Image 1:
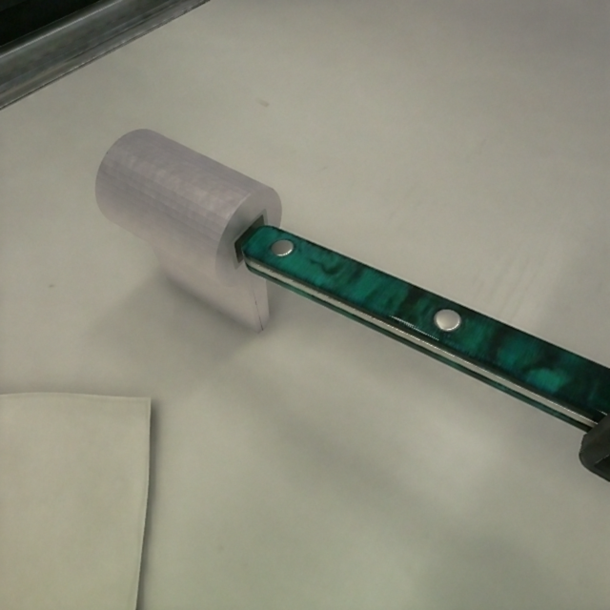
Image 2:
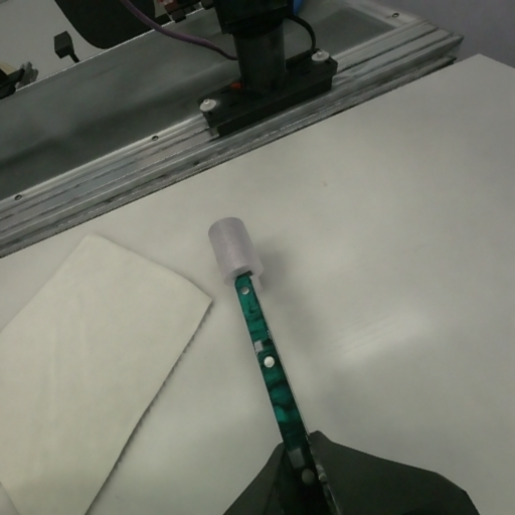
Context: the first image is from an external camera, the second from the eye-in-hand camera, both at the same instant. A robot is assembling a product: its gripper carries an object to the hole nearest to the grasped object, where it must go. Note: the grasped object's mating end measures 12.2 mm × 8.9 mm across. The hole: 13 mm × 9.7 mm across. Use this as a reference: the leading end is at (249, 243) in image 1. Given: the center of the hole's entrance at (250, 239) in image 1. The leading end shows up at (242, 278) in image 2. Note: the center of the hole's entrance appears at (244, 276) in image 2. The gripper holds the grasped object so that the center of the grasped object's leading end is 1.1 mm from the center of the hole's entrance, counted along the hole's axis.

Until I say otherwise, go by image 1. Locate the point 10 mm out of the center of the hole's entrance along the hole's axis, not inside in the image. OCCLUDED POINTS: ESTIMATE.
(279, 254)

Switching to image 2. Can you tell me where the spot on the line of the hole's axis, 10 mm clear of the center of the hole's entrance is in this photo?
(248, 288)

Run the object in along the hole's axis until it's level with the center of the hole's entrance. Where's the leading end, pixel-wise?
(241, 276)

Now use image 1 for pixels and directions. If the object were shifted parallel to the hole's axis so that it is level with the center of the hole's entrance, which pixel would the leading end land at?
(246, 241)

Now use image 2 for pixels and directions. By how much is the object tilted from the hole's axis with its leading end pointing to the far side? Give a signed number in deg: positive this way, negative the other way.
6

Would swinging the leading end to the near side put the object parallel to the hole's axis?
yes

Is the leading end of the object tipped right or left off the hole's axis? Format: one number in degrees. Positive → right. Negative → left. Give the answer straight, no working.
1

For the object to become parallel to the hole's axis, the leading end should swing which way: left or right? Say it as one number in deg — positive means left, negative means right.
1

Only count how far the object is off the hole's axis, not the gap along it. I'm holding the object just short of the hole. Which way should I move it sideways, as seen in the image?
Right.
